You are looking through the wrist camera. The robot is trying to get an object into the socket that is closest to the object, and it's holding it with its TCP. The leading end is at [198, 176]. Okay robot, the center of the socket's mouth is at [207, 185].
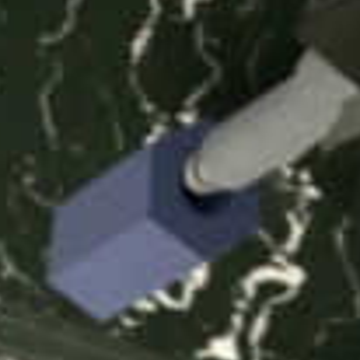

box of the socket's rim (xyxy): [180, 155, 232, 216]
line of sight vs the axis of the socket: 37°
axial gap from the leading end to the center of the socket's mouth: 18 mm
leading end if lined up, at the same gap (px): [244, 162]
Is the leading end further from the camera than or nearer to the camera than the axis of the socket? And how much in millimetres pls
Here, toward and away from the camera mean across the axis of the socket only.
nearer, 14 mm
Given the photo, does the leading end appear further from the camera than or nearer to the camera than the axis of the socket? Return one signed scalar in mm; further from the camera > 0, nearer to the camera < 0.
-14
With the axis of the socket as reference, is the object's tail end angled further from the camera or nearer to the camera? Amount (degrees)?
nearer, 1°
